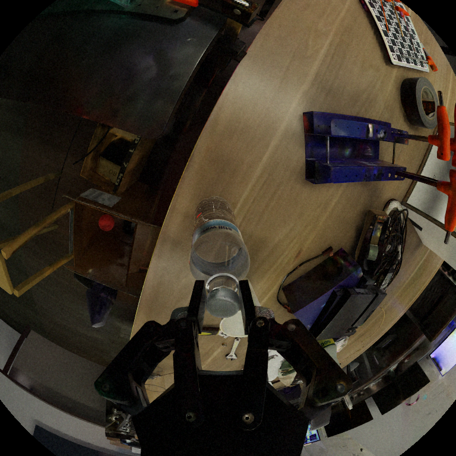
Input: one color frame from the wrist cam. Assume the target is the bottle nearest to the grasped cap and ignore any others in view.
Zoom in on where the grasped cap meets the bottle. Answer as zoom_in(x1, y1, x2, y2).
zoom_in(180, 250, 280, 350)
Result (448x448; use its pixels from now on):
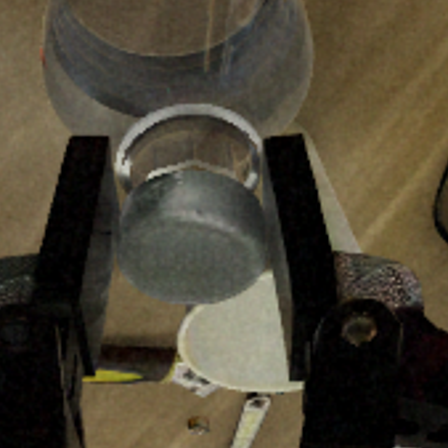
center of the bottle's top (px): (190, 200)
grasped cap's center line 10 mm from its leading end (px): (192, 263)
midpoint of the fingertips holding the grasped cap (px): (190, 171)
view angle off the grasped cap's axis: 50.1°
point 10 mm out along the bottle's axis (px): (194, 239)
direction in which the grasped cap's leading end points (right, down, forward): [-0.03, -0.49, 0.87]
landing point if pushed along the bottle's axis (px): (188, 188)
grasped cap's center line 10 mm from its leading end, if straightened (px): (196, 261)

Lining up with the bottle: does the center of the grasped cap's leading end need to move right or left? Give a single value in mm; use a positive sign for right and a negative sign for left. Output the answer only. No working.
0.1

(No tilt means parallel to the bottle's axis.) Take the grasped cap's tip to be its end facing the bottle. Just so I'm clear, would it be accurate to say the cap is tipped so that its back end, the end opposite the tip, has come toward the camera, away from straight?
No

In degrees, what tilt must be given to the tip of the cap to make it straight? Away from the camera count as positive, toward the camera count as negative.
+3.0°

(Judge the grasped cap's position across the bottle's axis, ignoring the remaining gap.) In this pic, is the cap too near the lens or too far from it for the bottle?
Too near

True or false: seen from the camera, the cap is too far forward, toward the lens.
True
